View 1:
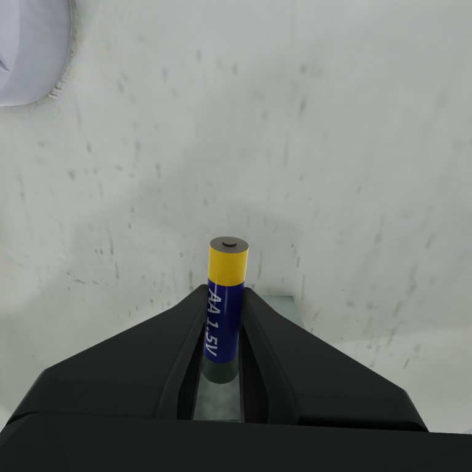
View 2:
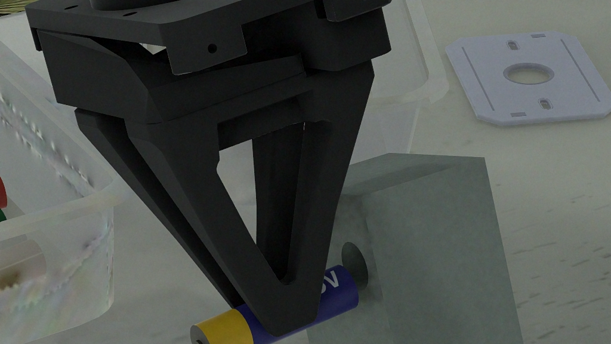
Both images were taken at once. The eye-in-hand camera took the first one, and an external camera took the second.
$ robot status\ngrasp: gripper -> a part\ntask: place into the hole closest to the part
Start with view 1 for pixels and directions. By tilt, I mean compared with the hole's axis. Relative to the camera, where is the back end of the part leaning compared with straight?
Away from the camera
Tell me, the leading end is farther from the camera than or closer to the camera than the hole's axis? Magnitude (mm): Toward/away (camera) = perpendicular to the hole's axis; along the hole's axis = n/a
farther, 5 mm
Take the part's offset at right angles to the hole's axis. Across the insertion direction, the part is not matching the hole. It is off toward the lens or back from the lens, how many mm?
Back from the lens, 5 mm.
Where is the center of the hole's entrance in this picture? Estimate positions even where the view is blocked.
(220, 367)
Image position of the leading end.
(220, 351)
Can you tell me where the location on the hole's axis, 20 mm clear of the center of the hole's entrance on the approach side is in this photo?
(223, 330)
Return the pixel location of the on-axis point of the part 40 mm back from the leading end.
(227, 265)
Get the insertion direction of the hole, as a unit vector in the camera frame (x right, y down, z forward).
[-0.09, 0.88, 0.47]
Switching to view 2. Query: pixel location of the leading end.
(346, 286)
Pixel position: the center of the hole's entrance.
(354, 266)
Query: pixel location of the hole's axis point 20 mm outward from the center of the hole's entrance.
(295, 286)
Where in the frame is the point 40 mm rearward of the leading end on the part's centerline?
(227, 336)
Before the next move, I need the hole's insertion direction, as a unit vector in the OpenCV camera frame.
[0.86, -0.26, 0.44]
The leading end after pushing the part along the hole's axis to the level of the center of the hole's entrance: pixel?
(358, 282)
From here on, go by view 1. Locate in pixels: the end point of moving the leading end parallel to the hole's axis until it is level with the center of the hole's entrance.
(219, 357)
